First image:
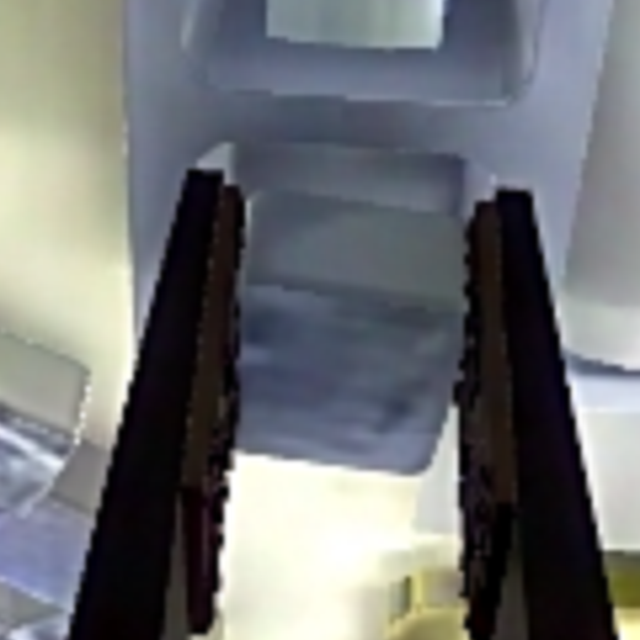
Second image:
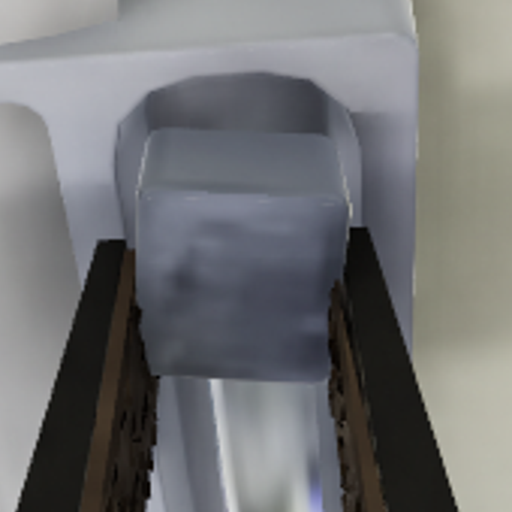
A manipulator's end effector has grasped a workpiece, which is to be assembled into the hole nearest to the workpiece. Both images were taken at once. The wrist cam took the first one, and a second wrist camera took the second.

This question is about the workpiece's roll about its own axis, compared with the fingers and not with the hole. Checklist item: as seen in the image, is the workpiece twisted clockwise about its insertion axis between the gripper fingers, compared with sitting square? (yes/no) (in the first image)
Yes
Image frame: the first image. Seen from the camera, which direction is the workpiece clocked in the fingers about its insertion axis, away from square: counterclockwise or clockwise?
clockwise
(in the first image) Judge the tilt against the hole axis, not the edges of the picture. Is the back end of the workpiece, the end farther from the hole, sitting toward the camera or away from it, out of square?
Away from it
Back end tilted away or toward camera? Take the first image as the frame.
away
